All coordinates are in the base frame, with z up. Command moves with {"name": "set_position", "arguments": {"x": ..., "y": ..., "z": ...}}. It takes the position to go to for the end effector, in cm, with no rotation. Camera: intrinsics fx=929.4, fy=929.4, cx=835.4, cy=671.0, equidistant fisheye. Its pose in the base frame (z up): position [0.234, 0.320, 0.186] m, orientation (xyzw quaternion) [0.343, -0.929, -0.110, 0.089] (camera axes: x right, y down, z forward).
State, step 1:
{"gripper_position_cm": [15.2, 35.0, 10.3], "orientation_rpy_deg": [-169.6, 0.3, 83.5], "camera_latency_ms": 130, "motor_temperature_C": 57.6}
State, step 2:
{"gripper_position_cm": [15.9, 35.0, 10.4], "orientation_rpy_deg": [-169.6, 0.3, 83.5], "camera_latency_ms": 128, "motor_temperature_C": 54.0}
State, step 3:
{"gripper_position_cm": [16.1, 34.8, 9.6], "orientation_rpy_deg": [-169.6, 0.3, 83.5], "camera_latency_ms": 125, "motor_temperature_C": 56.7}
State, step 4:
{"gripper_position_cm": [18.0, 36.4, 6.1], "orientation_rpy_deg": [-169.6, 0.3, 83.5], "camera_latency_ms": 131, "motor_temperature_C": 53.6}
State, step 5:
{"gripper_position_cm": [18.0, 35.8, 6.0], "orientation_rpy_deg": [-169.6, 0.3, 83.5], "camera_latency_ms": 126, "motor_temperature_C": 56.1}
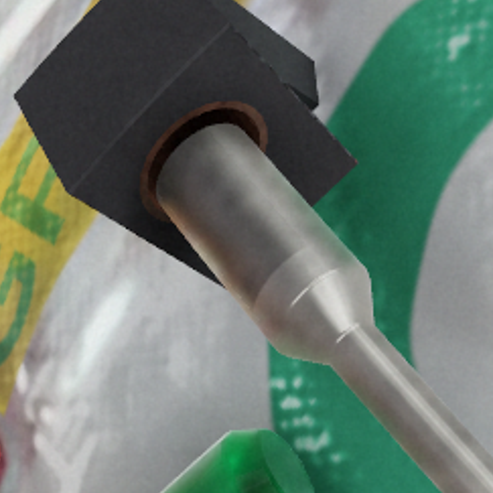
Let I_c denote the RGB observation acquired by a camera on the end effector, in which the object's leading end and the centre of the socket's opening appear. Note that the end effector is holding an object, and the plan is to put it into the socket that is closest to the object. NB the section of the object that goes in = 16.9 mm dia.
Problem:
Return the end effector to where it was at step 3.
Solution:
{"name": "set_position", "arguments": {"x": 16.1, "y": 34.8, "z": 9.6}}
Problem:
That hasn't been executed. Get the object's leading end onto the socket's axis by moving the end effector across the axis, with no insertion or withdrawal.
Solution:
{"name": "set_position", "arguments": {"x": 17.9, "y": 35.8, "z": 5.7}}
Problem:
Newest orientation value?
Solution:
[-169.6, 0.3, 83.5]
